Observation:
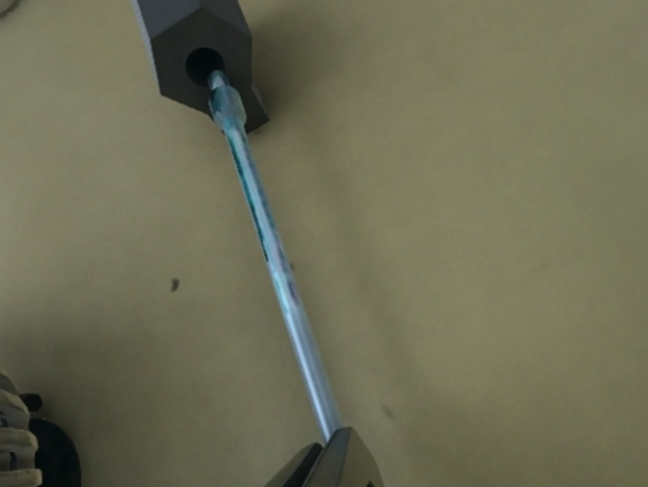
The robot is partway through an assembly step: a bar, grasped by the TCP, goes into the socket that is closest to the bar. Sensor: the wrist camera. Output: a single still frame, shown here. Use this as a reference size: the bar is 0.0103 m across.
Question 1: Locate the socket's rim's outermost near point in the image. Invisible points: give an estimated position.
(198, 48)

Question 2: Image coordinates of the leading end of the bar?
(217, 77)

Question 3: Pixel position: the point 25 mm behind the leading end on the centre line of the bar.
(236, 135)

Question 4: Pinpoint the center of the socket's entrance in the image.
(205, 67)

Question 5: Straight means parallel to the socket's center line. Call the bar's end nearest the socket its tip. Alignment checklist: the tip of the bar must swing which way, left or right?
left

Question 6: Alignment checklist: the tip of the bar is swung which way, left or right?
right

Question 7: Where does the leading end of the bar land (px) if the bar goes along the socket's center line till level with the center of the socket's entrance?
(216, 74)

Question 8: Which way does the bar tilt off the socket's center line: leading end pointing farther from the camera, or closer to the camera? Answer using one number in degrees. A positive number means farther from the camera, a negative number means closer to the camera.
-1

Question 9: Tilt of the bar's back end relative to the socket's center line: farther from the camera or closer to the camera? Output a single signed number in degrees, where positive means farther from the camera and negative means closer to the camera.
1

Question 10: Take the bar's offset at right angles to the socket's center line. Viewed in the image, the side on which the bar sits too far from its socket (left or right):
Right

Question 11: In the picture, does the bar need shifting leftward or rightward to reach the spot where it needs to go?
It needs shifting leftward.

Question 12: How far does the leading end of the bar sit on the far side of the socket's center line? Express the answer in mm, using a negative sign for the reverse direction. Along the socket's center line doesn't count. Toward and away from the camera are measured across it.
3

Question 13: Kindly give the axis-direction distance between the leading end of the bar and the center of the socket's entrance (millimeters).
1
